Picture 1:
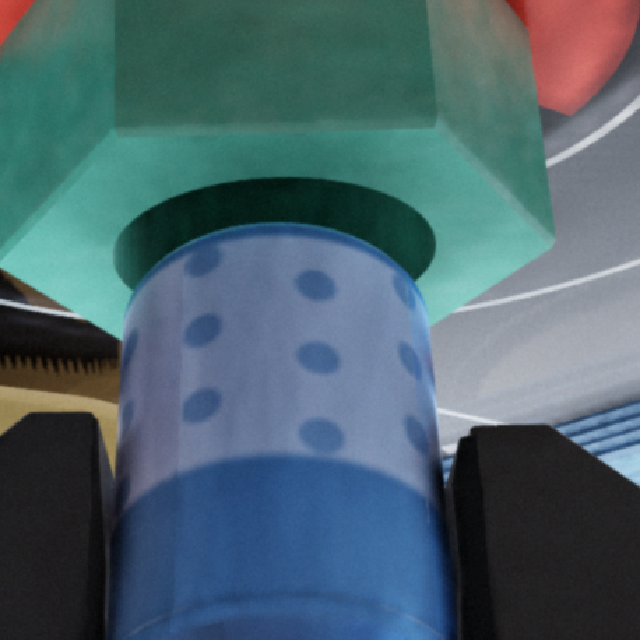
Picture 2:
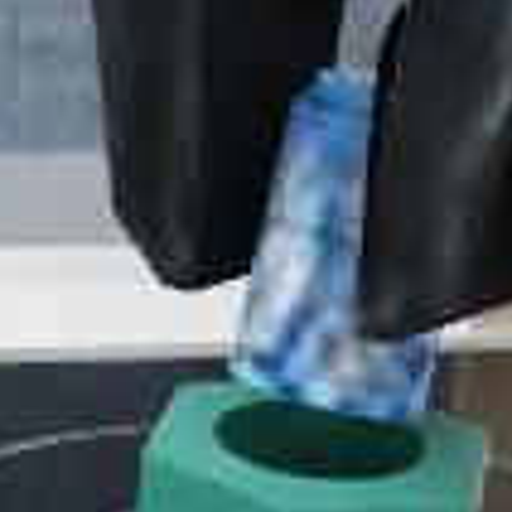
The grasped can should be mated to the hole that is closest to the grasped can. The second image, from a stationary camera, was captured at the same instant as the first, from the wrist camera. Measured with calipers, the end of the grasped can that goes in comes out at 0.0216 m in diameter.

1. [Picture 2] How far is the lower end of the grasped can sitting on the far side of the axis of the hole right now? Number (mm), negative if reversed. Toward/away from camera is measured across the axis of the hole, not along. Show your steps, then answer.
Picture 2: leading end at (323, 396), hole at (320, 438)
Picture 1: leading end at (275, 320), hole at (274, 256)
Let g be the gap along the axis, d the offset away from picture 2's camera, and s the offset to the right in picture 2
s ≈ -0.2 mm
In picture 2 it looks 4.6 mm out along the axis: 0.93 g + 0.37 d = 4.6
In picture 1 it looks 4.5 mm out along the axis: 0.89 g - 0.37 d - 0.25 s = 4.5
Solving: g = 5.0 mm, d = -0.1 mm
Final answer: -0.1

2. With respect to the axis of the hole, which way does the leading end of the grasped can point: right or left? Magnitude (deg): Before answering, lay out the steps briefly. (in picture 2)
Leading end at (323, 396)
10 mm back along its center line: (345, 307)
If it were straight, that would be at (332, 309)
The difference has a component of 12.6 px right
At about 9.25 px/mm, that's 12.6 / 9.25 = 1.4 mm
Its back end leans asin(1.4 / 10) = 8° that way, so its leading end points left
Final answer: 8° left

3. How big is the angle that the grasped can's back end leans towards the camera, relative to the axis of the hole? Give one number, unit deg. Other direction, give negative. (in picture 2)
-14

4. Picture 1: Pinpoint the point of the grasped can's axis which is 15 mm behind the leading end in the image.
(279, 495)

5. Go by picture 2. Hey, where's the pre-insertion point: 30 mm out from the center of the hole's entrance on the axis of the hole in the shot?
(347, 177)

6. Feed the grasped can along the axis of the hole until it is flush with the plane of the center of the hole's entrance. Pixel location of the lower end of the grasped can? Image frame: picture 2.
(318, 438)

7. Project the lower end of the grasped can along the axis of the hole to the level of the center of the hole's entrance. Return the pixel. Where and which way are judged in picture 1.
(272, 257)

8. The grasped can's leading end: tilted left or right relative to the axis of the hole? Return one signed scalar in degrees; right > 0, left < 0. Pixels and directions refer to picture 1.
1

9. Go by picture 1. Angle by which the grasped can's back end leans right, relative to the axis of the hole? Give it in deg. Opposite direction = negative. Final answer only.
-1
